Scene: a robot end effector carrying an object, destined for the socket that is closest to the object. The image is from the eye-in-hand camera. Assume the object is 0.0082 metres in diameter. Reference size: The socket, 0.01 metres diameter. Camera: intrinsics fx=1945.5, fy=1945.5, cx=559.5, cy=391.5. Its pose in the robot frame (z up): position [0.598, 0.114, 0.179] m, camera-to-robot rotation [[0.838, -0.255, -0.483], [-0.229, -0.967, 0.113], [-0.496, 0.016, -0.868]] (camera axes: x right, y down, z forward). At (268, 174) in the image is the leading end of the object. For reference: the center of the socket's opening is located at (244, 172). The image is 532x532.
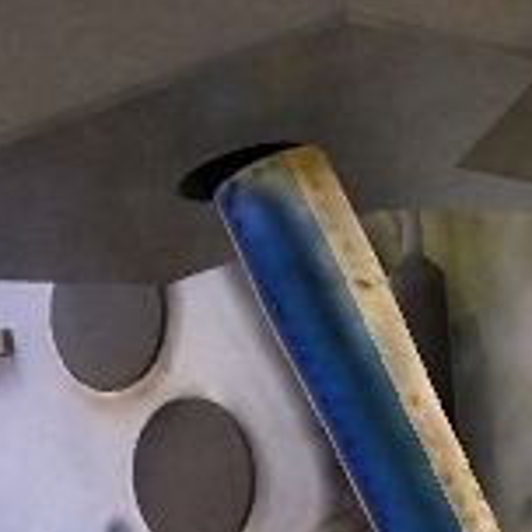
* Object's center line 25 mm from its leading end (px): (425, 506)
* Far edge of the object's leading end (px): (272, 189)
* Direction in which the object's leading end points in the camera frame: [-0.43, -0.89, 0.10]
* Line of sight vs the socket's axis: 71°
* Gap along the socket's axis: 3.1 mm
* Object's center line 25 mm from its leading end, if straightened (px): (383, 521)
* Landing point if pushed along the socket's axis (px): (254, 133)

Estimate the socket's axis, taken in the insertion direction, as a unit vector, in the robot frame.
[-0.12, 0.99, 0.00]

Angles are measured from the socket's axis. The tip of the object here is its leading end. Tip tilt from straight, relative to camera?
3° toward the camera.

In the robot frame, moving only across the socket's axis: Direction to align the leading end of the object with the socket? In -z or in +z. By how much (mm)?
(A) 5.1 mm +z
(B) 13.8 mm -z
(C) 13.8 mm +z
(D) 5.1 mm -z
D

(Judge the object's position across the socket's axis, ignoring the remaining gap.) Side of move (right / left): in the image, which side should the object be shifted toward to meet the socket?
Left

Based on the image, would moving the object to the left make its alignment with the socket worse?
No

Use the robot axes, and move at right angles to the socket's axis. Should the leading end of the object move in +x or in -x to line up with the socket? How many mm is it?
-x, 5.3 mm

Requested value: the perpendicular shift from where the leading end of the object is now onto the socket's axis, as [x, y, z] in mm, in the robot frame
[-5.3, -0.6, -5.1]

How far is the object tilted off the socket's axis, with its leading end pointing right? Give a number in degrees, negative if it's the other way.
-7

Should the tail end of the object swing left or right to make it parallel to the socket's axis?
Left

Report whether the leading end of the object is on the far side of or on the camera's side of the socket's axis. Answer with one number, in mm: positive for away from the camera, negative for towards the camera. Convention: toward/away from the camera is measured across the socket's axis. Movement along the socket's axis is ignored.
-7.2

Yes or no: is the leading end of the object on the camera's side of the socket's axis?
Yes
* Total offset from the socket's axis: 7.3 mm
